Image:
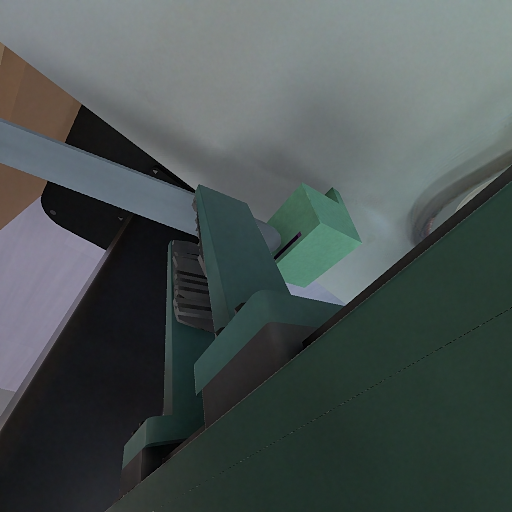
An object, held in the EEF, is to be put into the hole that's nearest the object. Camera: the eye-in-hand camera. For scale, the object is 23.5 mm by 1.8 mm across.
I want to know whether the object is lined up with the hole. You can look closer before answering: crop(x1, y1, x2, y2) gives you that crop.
crop(140, 130, 350, 340)
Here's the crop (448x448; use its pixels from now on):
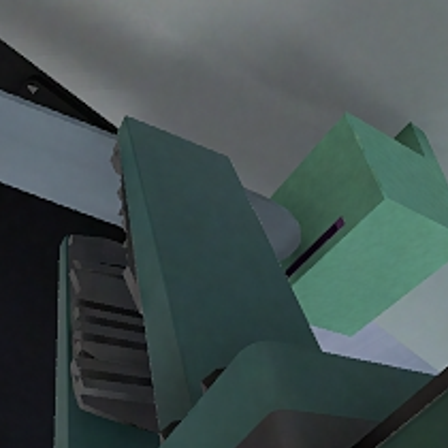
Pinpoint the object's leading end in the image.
(292,249)
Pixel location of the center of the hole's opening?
(306,255)
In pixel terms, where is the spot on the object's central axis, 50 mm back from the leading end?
(119,183)
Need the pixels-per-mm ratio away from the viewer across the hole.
2.3
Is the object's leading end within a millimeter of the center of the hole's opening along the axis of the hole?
yes
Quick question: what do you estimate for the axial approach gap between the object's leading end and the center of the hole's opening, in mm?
1 mm
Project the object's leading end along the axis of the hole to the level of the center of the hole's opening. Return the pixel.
(294,250)
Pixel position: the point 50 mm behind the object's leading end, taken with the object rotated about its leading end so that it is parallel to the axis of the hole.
(120,185)
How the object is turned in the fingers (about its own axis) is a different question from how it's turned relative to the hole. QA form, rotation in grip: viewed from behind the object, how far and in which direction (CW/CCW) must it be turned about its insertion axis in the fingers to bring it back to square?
7° CCW
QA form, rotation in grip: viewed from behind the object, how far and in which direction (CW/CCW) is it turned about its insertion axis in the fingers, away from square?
7° CW
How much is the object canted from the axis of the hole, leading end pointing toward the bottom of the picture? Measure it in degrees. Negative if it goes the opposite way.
0
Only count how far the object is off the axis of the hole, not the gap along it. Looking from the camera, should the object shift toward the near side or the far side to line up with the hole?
Near side
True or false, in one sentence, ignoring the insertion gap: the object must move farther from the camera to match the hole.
False, it must not move farther from the camera.
